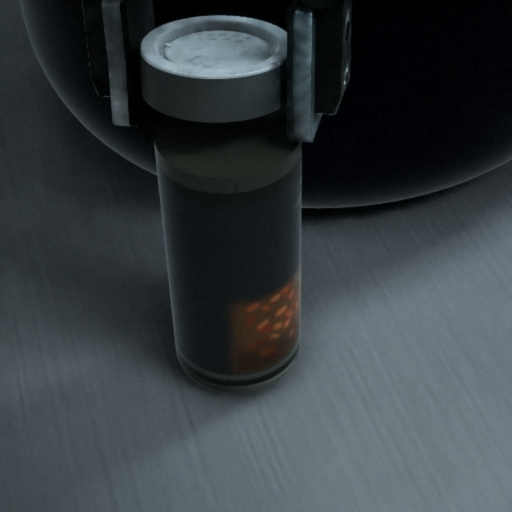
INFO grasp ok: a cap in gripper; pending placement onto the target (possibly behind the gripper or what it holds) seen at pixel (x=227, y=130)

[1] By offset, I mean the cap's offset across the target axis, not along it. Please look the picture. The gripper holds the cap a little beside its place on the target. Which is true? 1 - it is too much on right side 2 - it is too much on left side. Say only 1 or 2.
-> 2
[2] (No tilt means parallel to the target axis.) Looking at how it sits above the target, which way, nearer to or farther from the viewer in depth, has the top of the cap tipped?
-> Away from the viewer
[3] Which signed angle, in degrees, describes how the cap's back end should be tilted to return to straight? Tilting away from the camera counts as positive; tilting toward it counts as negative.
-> -10°
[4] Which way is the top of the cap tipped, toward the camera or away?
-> away
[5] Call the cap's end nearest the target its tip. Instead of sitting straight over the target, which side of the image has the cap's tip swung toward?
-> Left
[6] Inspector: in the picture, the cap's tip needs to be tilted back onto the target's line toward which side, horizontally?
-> Right
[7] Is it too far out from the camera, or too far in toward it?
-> Too far out from the camera, 4.0 mm.
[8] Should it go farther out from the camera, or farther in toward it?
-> Farther in toward the camera, 4.0 mm.
